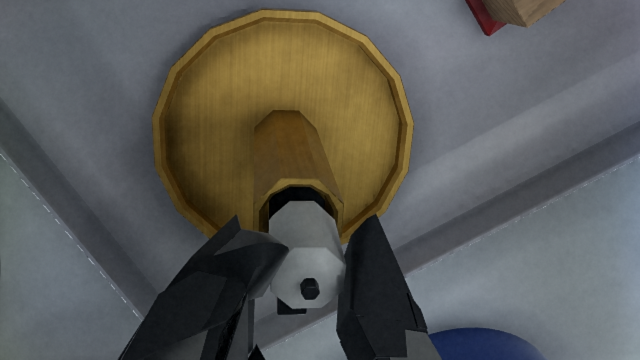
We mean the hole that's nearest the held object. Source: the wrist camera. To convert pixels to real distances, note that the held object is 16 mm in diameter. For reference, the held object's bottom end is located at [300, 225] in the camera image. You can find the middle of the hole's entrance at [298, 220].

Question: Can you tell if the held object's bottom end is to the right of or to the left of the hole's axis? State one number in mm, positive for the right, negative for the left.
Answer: 0.4
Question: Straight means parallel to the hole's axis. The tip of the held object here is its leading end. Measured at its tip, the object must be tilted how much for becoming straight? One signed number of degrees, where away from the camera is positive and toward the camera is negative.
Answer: +4.9°
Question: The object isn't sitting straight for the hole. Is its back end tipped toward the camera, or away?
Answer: Away
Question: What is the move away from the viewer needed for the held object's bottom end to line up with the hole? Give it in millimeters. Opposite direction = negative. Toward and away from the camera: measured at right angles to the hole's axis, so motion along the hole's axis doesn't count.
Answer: 0.1
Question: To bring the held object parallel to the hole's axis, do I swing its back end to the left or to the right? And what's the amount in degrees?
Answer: 0.8 degrees right
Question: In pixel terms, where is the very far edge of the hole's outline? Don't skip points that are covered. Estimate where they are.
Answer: [304, 253]
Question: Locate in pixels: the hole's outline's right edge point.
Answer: [335, 214]
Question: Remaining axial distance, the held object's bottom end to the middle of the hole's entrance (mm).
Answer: 2.9 mm
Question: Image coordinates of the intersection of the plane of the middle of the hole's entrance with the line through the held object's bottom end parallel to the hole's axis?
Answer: [299, 220]
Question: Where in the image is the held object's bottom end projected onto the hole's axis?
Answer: [299, 225]
